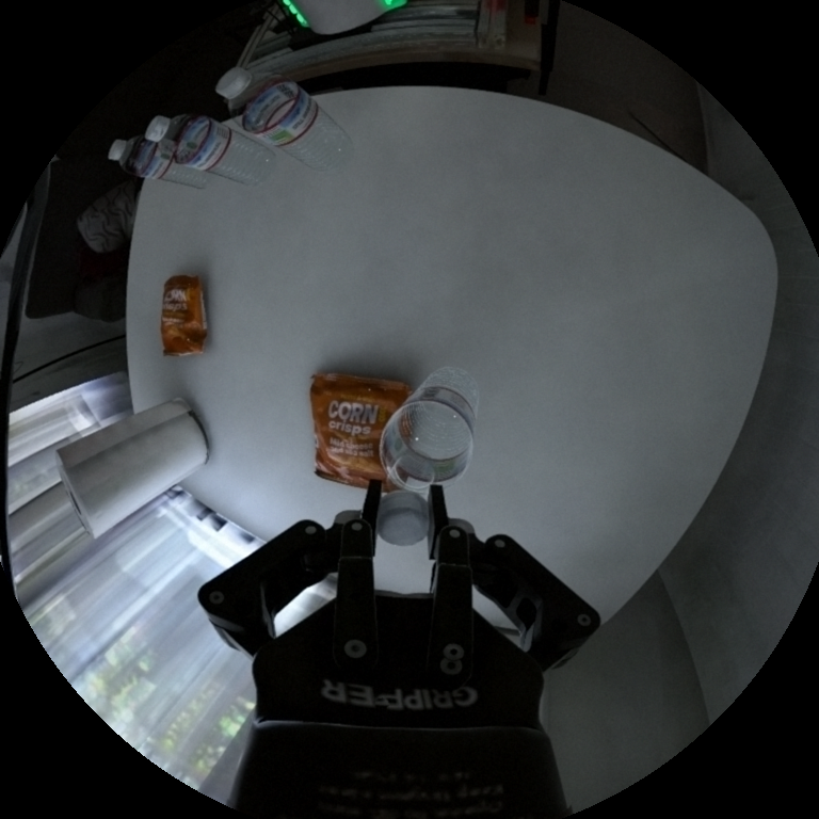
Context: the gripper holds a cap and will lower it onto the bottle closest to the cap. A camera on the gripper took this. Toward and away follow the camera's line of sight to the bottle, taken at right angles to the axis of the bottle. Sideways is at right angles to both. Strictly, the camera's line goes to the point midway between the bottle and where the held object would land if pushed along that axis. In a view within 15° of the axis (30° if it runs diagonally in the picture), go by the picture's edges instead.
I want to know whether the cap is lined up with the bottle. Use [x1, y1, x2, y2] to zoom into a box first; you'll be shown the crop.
[320, 410, 470, 560]
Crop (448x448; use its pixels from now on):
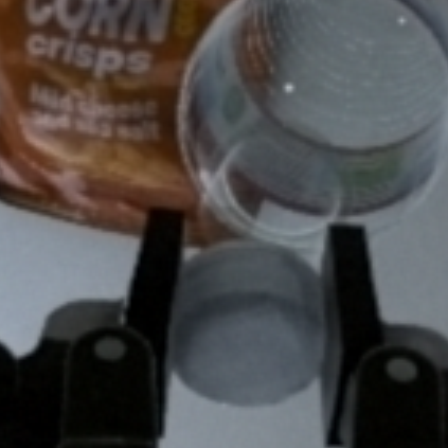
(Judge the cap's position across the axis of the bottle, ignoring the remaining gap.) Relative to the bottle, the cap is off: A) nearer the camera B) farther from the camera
B
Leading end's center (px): (247, 302)
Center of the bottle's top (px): (279, 189)
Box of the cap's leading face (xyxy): [168, 239, 324, 359]
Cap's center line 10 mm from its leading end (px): (247, 337)
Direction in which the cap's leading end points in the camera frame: [-0.02, -0.33, 0.94]
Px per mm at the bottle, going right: 5.1
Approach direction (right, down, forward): [0.25, -0.31, 0.92]
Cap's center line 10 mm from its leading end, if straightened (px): (231, 336)
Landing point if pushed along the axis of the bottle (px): (277, 234)
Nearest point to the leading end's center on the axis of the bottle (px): (247, 255)
